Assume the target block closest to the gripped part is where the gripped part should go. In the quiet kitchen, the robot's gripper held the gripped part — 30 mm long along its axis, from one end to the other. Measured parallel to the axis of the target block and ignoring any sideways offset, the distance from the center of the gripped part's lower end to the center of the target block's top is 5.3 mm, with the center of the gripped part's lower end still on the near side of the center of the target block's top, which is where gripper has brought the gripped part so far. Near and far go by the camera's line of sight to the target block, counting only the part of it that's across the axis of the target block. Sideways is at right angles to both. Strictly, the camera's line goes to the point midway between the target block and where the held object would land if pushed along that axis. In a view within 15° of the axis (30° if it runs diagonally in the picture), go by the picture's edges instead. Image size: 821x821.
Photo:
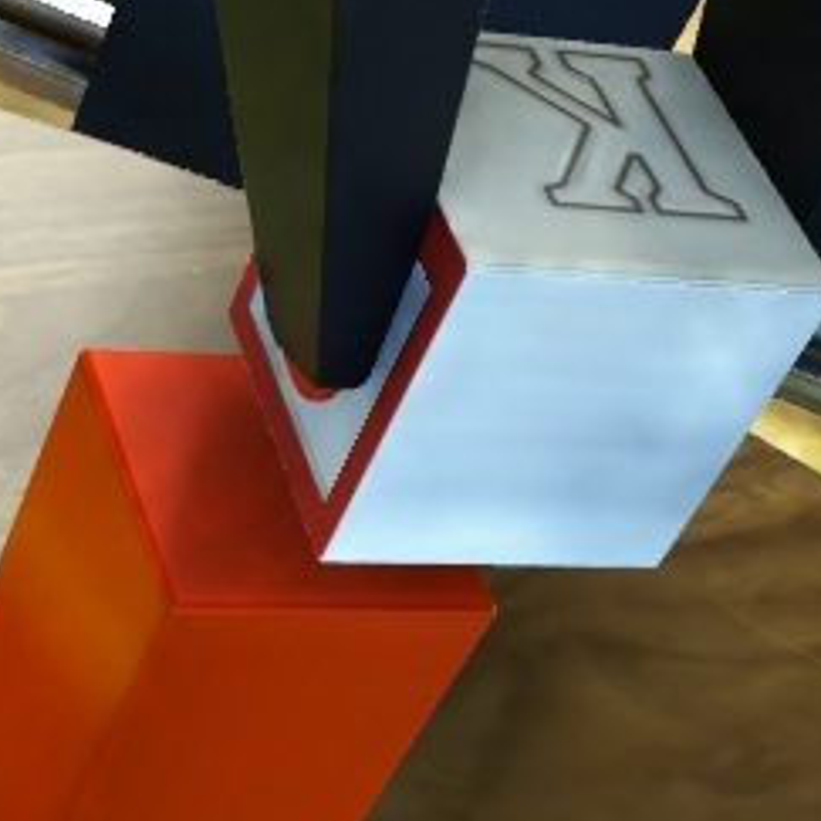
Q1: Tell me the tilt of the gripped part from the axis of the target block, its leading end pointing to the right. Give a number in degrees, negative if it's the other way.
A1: 1.4
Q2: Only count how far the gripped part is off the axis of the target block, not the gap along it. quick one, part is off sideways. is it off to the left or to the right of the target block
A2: to the right
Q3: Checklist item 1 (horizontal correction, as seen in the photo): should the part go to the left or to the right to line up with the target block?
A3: Left
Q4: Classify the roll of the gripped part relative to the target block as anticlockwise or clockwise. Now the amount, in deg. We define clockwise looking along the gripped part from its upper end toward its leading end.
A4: 1.5° clockwise
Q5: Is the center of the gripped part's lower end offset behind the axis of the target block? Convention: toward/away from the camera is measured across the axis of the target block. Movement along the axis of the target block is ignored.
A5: Yes
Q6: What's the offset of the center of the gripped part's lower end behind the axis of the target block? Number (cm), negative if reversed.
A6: 0.6
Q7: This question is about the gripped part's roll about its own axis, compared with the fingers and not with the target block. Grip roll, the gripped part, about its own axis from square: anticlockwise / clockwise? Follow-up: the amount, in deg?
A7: 1.1° clockwise
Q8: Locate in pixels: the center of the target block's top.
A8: (288, 473)
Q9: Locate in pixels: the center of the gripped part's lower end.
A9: (435, 439)
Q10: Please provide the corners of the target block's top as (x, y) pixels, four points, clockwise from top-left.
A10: (80, 339), (390, 352), (504, 612), (169, 613)
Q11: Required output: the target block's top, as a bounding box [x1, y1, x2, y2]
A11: [80, 339, 504, 613]
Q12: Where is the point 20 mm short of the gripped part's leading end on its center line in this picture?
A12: (534, 255)
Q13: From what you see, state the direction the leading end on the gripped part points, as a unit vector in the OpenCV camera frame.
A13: [-0.23, 0.65, 0.73]
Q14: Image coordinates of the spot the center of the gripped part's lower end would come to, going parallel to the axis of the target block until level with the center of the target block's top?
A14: (410, 482)
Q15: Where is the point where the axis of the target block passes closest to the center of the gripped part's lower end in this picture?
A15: (311, 428)
